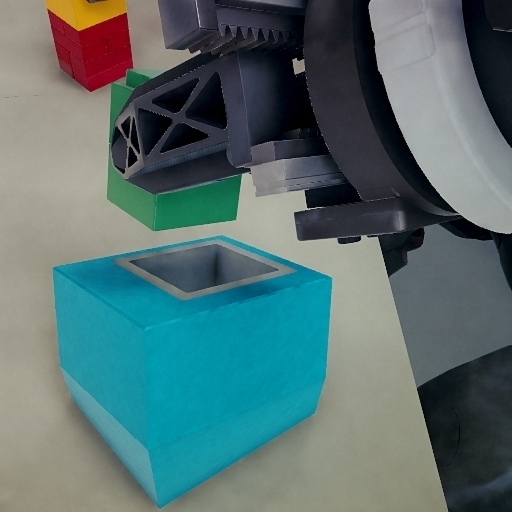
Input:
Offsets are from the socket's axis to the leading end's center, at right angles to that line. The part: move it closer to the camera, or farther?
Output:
Closer

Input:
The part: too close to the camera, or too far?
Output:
Too far

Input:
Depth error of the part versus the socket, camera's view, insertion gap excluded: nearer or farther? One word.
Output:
farther

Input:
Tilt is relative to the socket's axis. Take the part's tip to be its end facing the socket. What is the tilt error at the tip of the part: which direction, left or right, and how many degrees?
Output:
Left, 6°

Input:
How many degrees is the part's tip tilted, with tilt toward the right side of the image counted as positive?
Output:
-6°

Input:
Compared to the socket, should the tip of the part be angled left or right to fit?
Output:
Right.

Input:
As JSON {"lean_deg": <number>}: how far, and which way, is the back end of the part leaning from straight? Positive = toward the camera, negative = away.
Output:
{"lean_deg": 5}

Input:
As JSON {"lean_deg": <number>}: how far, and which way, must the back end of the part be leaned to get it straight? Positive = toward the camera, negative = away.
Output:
{"lean_deg": -5}

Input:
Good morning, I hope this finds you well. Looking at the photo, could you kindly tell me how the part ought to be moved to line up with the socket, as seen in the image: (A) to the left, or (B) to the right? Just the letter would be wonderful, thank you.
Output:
B

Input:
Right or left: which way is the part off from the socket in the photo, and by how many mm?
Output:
Left, 10.7 mm

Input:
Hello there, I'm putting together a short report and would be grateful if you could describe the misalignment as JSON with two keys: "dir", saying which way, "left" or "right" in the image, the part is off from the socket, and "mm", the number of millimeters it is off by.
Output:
{"dir": "left", "mm": 10.7}
